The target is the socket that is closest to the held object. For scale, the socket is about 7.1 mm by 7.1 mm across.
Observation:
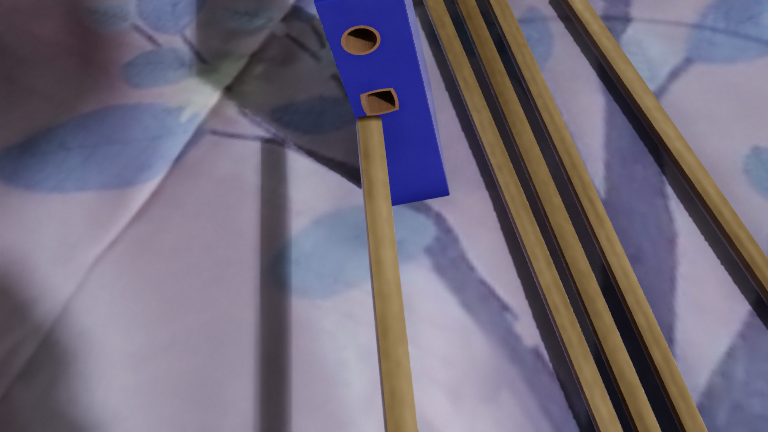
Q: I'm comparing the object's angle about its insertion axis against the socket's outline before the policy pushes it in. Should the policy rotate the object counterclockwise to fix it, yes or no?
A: Yes.
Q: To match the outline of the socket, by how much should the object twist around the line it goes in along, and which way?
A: Anticlockwise, 13°.
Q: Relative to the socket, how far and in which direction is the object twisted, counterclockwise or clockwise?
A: It's twisted 13° clockwise.
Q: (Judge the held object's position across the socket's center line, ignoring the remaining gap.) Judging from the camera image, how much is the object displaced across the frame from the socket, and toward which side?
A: 3.1 mm toward the left
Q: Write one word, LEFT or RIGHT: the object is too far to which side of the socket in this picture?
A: LEFT
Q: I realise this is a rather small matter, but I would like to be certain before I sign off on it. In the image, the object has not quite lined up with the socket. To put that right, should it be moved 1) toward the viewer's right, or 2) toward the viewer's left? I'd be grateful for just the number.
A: 1
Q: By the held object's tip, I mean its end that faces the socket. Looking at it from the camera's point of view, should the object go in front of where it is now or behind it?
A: behind
